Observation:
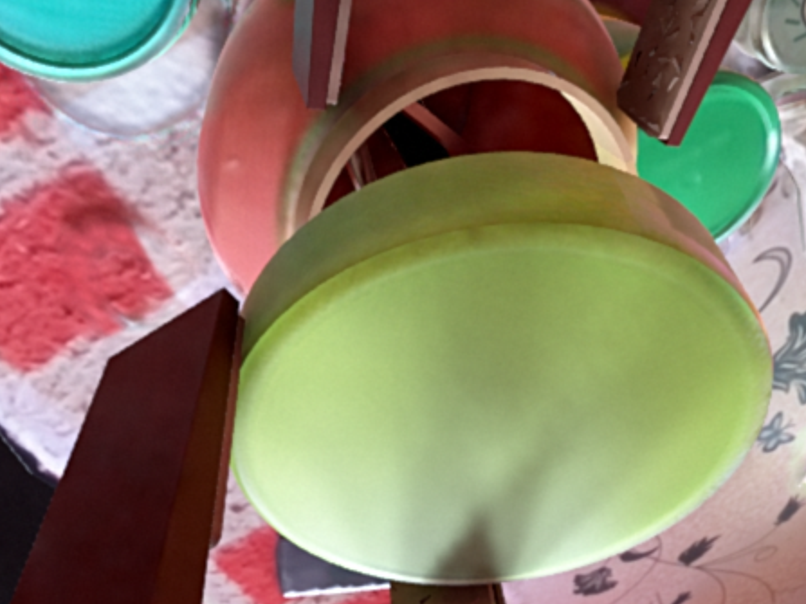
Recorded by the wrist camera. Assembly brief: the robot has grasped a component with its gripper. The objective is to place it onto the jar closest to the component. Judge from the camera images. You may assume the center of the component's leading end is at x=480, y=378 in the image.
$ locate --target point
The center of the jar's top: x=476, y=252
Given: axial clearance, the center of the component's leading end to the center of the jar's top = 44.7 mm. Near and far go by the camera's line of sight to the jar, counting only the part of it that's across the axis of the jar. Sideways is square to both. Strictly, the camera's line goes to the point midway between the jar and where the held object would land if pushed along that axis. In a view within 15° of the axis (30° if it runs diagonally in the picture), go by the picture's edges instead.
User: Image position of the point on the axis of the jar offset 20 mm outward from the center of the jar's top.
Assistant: x=510, y=295
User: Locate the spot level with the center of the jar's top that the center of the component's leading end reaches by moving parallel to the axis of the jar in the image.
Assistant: x=411, y=262
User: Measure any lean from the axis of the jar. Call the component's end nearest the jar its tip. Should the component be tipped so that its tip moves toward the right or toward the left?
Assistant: Its tip should move toward the left.
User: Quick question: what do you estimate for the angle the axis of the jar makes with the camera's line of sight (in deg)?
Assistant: 33
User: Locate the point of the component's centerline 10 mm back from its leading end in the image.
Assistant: x=488, y=422
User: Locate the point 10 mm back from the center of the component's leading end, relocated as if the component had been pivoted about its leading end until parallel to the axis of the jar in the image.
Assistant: x=501, y=413
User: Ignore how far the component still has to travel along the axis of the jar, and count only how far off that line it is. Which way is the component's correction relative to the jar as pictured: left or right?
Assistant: Right
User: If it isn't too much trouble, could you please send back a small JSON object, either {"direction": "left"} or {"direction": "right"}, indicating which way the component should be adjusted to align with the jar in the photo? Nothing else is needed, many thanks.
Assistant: {"direction": "right"}
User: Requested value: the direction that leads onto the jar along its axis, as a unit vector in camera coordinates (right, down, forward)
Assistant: [-0.23, -0.56, 0.79]
